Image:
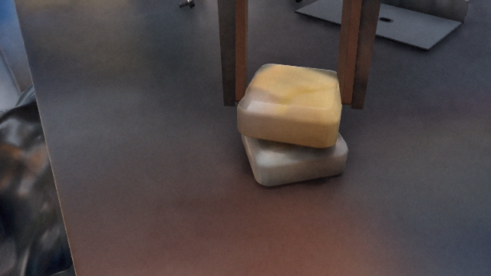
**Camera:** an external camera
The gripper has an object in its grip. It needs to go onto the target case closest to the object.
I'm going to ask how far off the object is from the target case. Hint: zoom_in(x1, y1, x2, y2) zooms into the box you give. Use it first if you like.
zoom_in(190, 40, 370, 220)
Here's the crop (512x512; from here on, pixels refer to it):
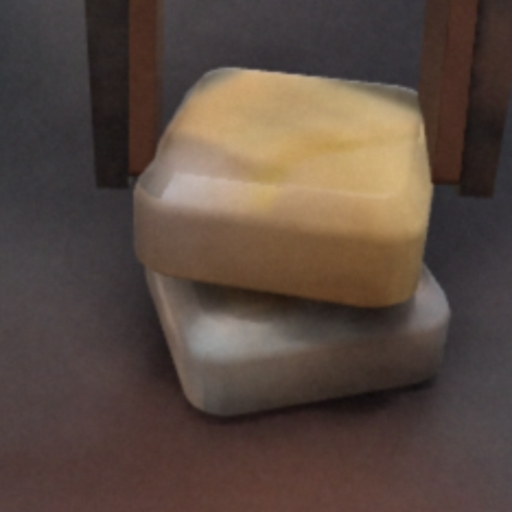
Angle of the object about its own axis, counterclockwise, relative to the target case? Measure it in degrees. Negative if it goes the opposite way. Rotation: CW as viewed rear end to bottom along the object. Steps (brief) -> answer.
Across its bottom, its midline runs from (162, 202) to (425, 237)
Matched to the target case, that would run from (160, 235) to (415, 203)
So it's rolled about 27° clockwise
=> -27
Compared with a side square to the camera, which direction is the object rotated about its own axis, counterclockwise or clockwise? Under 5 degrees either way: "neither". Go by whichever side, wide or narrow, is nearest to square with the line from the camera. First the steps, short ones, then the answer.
Across its bottom, its midline runs from (162, 202) to (425, 237)
Square to the camera, that would run from (158, 211) to (425, 228)
So it's rolled about 8° clockwise
=> clockwise
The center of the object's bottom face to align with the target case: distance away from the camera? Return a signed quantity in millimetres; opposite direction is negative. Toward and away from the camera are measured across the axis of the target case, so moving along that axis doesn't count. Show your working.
Bottom at (290, 219), target case at (290, 238)
Gap along the axis ≈ 3.4 mm
Pushed straight on, it lands at (288, 241)
Its miss has a component of 2.7 px toward the camera
Scale that way ≈ 4.57 px/mm
Offset = 2.7 / 4.57 = 0.6 mm
=> 0.6
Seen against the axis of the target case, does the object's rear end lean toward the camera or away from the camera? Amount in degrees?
away, 3 degrees
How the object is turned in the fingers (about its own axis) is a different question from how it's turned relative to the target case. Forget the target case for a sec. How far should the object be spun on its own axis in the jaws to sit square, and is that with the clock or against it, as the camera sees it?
12 degrees against the clock
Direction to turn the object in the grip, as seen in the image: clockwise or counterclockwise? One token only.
counterclockwise
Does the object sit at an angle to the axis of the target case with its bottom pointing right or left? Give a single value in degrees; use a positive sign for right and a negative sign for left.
0
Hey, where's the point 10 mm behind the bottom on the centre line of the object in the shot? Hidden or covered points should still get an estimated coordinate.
(295, 149)
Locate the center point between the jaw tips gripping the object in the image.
(289, 167)
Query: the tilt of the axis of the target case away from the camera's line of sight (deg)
54 degrees
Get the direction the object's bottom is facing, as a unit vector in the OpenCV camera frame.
[0.01, 0.81, 0.58]
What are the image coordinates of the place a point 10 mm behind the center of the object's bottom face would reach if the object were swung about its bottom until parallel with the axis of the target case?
(294, 151)
